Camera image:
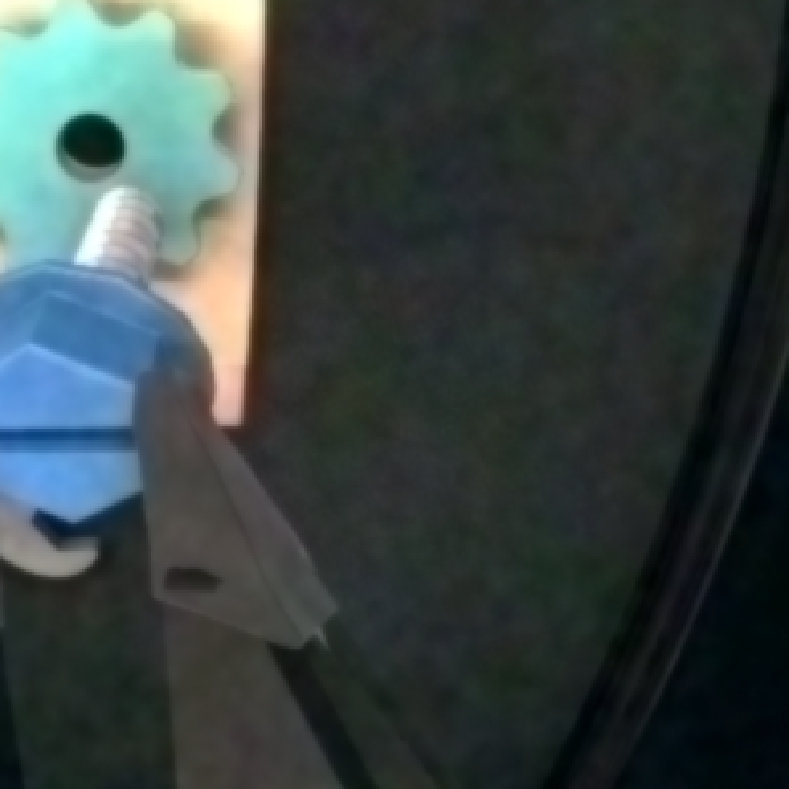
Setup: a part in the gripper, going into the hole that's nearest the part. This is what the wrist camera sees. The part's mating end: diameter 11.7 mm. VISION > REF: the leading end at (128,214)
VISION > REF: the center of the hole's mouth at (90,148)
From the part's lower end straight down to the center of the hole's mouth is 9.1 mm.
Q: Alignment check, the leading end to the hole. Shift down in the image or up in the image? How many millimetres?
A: Up, 9.5 mm

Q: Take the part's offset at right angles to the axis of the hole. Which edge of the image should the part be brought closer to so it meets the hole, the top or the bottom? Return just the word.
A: top

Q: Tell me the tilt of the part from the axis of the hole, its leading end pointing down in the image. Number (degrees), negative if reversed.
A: -15

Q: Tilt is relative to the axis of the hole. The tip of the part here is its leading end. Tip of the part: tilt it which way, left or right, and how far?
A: 5° to the left

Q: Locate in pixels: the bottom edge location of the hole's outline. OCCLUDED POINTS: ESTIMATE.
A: (90,183)

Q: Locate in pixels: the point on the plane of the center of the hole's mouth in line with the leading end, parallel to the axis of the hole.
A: (131,203)

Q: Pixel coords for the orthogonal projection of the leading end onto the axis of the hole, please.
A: (84,156)

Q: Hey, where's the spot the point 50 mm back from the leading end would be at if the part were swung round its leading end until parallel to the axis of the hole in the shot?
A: (99,303)
